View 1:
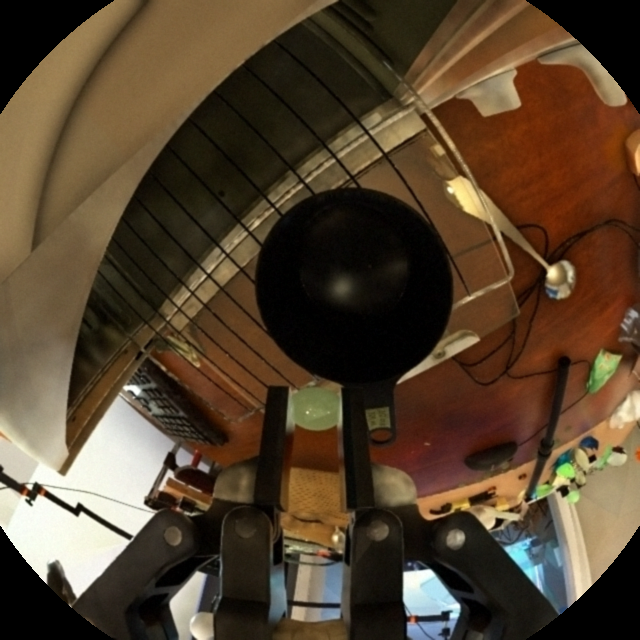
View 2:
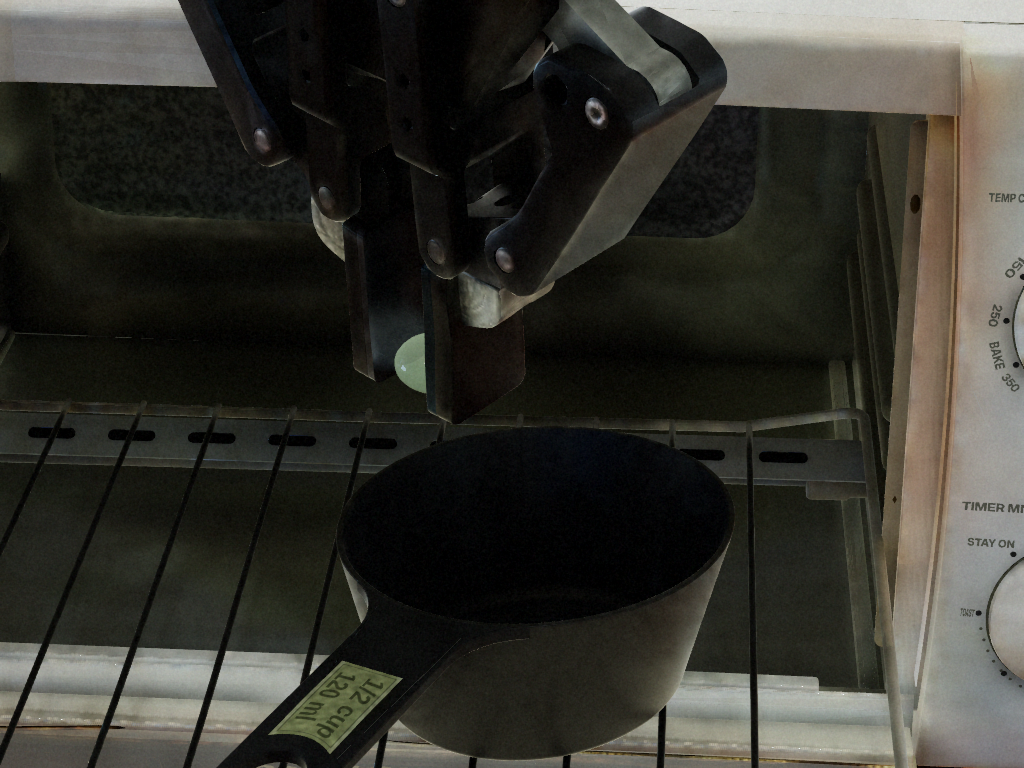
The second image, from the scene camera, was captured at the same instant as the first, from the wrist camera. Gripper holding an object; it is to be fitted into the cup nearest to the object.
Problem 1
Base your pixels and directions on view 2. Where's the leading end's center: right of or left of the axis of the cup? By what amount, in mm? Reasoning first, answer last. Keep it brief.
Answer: Leading end at [438, 380], cup at [537, 520]
Gap along the axis ≈ 35.2 mm
Pushed straight in, it lands at [439, 529]
Its miss has a component of 98.1 px left
Scale that way ≈ 4.69 px/mm
Offset = 98.1 / 4.69 = 20.9 mm
So: Left, 20.9 mm
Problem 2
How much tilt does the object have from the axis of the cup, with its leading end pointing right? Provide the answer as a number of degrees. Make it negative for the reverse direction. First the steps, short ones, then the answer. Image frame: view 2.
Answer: Leading end at [438, 380]
10 mm back along its center line: [441, 337]
If it were straight, that would be at [438, 336]
The difference has a component of 3.7 px right
At about 4.86 px/mm, that's 3.7 / 4.86 = 0.8 mm
Its back end leans asin(0.8 / 10) = 5° that way, so its leading end points left
So: -5
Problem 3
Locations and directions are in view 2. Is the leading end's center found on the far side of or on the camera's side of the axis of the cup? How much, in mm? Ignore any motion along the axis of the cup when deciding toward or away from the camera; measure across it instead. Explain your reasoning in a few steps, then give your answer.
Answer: View 2: leading end at [438, 380], cup at [537, 520]
View 1: leading end at [316, 401], cup at [355, 306]
Let g be the gap along the axis, d the offset away from view 2's camera, and s the offset to the right in view 2
s ≈ -20.9 mm
In view 2 it looks 28.8 mm out along the axis: 0.88 g + 0.48 d + 0.01 s = 28.8
In view 1 it looks 31.7 mm out along the axis: 0.51 g - 0.68 d - 0.53 s = 31.7
Solving: g = 35.1 mm, d = -4.0 mm
So: Camera's side, 4.0 mm
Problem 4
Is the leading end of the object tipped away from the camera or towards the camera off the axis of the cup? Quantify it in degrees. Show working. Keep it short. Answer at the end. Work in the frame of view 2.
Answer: If it were straight, the object would be seen about 64° from end-on
It's seen about 62° from end-on
Its back end leans 64 - 62 = 2° towards the camera, so its leading end points away from the camera
So: Away, 2°
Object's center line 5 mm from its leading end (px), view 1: [316, 412]
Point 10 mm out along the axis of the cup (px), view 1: [356, 320]
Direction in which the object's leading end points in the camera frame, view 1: [0.01, -0.54, 0.84]
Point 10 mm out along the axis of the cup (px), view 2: [537, 478]
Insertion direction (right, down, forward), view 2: [-0.01, 0.90, 0.43]
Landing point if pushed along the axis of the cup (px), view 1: [324, 338]
